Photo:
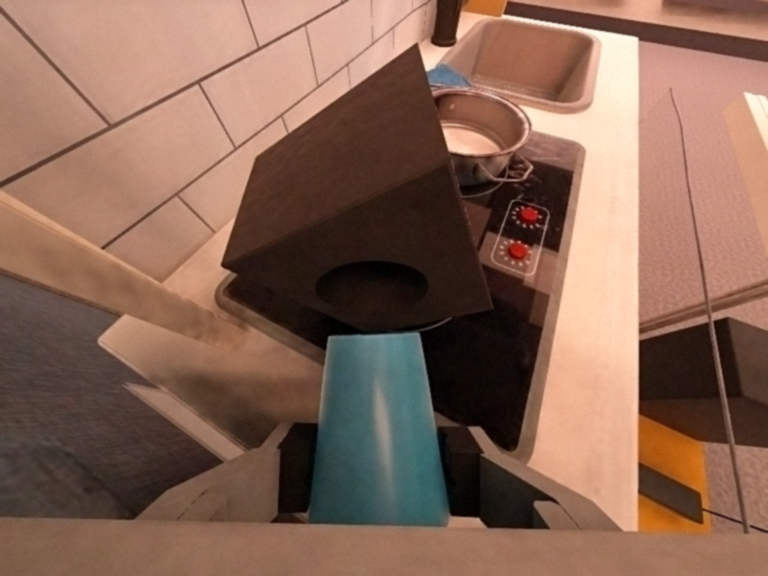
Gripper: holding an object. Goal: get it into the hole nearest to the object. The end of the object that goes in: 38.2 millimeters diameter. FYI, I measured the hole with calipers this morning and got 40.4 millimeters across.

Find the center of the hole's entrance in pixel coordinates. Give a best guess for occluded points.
x=372, y=292

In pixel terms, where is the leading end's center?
x=374, y=334

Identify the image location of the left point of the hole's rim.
x=316, y=293

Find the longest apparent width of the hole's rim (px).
114 px

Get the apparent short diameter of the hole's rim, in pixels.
52 px

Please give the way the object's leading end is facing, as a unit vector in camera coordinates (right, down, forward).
[-0.04, -0.98, 0.19]

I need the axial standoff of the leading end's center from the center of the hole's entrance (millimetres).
14.3 mm

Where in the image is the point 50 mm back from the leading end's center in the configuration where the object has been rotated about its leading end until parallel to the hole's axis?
x=380, y=526

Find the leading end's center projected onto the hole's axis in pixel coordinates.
x=373, y=330

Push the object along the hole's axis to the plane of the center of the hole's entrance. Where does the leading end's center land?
x=373, y=297

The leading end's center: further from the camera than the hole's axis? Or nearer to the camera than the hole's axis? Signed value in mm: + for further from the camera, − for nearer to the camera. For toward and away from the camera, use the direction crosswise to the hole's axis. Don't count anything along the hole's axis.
4.6

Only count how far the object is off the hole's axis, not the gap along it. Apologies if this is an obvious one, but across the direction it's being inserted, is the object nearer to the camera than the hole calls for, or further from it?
further

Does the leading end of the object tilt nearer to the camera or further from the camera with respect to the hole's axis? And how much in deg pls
Nearer, 16.7°

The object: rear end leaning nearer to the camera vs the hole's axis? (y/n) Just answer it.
No
